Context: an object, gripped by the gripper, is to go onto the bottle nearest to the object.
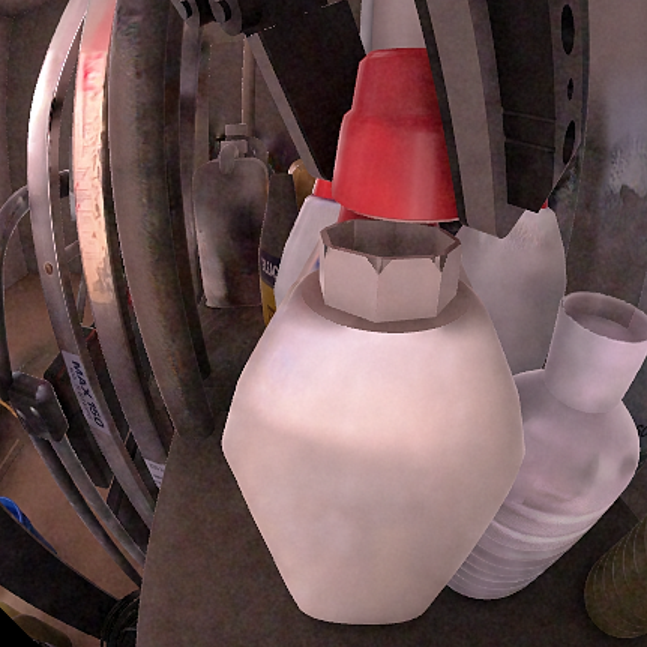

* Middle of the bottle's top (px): (389, 234)
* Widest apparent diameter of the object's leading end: 170 px
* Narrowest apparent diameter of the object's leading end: 57 px
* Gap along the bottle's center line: 8.2 mm
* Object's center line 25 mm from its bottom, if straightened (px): (423, 69)
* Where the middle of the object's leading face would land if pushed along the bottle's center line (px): (414, 228)

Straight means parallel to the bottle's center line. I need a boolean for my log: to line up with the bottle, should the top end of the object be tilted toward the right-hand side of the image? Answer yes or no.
yes

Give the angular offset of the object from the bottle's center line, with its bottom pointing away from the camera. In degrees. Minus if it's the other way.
10

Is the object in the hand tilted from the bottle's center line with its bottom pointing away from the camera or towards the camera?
Away

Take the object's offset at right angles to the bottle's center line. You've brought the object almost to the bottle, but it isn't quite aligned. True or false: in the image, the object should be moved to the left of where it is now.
True

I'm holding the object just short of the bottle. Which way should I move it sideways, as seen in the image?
Left.

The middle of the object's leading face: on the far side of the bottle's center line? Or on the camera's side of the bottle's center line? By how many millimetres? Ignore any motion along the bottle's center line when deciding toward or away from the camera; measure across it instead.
Far side, 5.8 mm
